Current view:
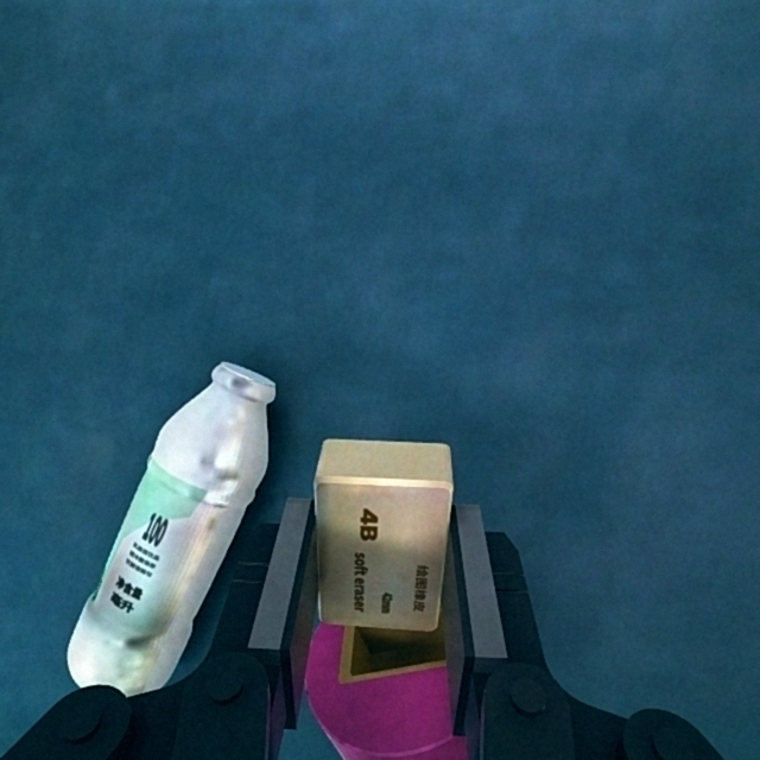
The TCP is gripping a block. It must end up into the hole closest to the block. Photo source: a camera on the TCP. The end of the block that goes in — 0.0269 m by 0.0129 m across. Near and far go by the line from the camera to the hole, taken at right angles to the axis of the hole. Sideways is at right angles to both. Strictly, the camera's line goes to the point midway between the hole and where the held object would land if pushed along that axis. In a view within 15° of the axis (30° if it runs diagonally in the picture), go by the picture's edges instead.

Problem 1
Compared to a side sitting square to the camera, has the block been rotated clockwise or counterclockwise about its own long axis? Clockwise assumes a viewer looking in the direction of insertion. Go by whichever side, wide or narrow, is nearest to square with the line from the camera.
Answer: Clockwise
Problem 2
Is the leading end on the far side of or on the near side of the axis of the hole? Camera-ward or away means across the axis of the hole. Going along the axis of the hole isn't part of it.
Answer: Near side
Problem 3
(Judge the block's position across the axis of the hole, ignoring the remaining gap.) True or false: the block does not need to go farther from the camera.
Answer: False
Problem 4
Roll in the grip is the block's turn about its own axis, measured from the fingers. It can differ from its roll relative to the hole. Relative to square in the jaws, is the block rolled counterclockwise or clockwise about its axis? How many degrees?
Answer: 1° clockwise
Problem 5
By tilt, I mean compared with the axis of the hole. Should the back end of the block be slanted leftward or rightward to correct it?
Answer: It should be slanted leftward.
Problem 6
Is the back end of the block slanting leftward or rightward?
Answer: It slants rightward.
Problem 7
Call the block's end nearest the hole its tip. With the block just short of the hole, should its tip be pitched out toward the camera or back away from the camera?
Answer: Out toward the camera
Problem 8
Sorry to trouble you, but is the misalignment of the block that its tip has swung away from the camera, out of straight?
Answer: Yes
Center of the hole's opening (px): (405, 640)
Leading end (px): (379, 607)
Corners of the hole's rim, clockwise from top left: (354, 625), (457, 605), (461, 656), (349, 676)
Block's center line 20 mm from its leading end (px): (380, 546)
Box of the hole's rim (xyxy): [349, 605, 461, 676]
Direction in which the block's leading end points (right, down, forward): [-0.01, 0.86, 0.51]
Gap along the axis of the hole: 19 mm
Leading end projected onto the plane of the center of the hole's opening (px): (405, 656)
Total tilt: 20°
